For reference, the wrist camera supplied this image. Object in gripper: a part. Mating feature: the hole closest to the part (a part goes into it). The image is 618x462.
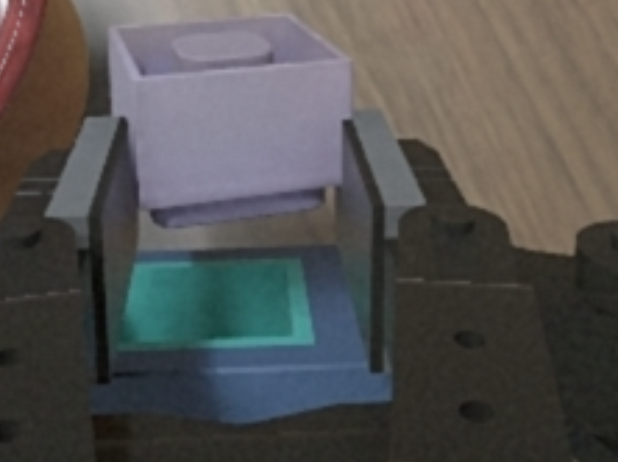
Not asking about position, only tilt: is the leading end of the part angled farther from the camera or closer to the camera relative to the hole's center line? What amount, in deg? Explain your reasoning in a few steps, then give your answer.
If it were straight, the part would be seen about 75° from end-on
It's seen about 67° from end-on
Its rear end leans 75 - 67 = 8° closer to the camera, so its leading end points farther from the camera
Answer: 8° farther
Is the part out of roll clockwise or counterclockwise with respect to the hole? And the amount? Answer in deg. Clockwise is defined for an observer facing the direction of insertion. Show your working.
Across its leading end, its midline runs from (142, 196) to (304, 175)
Matched to the hole, that would run from (142, 188) to (308, 183)
So it's rolled about 14° counterclockwise
Answer: 14° counterclockwise
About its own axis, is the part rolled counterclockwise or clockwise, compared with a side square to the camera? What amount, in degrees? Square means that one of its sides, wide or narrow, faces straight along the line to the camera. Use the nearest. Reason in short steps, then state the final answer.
Across its leading end, its midline runs from (142, 196) to (304, 175)
Square to the camera, that would run from (142, 188) to (308, 182)
So it's rolled about 12° counterclockwise
Answer: 12° counterclockwise
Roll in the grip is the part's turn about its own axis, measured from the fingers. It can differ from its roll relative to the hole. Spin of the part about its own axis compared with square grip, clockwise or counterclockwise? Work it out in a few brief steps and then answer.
Across its leading end, its midline runs from (142, 196) to (304, 175)
Square in the fingers, that would run from (142, 188) to (308, 182)
So it's rolled about 13° counterclockwise
Answer: Counterclockwise
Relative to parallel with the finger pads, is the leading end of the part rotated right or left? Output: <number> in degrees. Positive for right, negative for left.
0
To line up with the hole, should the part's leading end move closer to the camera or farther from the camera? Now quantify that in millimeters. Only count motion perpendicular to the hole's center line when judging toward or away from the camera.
12.0 mm farther
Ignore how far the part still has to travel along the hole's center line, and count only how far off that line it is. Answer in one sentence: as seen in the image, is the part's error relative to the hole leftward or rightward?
Its error is rightward.
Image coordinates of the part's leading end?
(225, 185)
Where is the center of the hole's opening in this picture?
(195, 299)
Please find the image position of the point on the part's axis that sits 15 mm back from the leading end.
(223, 96)
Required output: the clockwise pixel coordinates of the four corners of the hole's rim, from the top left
(113, 269), (285, 263), (293, 336), (85, 344)
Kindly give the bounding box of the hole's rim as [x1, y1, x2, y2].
[85, 263, 293, 344]
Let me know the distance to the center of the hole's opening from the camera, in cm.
18.0 cm
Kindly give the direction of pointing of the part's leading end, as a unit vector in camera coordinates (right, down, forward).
[0.01, 0.98, 0.20]
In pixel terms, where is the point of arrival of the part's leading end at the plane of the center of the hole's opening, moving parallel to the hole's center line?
(229, 326)
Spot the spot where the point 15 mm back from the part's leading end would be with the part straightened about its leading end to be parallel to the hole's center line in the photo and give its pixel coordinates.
(223, 93)
